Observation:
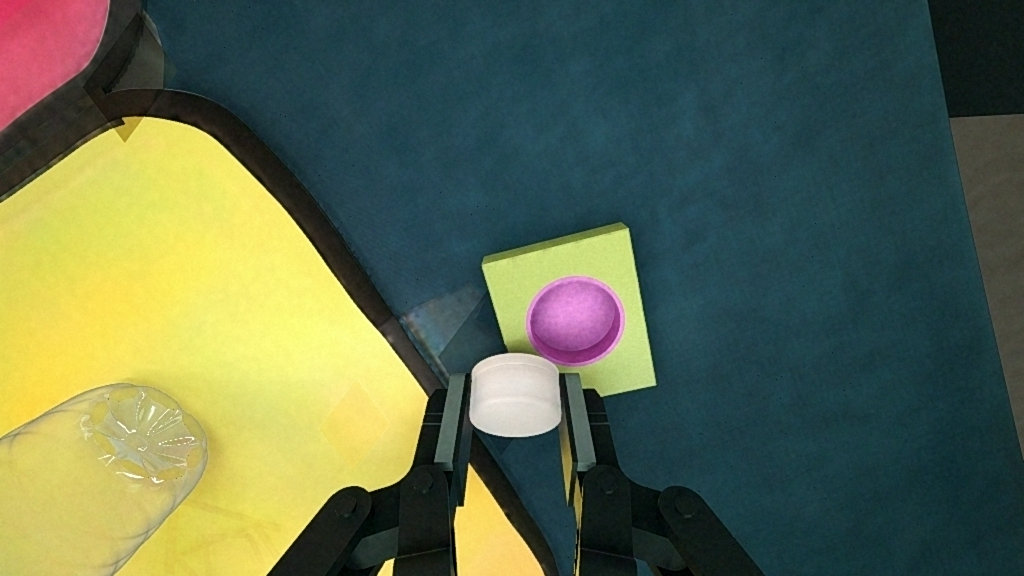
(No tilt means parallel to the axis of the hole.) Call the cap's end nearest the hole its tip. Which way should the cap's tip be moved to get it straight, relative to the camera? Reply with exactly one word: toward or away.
away
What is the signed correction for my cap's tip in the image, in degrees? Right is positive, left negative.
-3°
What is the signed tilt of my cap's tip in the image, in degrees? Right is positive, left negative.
3°
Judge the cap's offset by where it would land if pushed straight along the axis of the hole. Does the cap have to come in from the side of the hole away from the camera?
Yes
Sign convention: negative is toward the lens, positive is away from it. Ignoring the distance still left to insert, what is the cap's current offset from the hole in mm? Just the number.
11.9
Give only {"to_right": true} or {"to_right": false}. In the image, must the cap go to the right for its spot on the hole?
{"to_right": true}
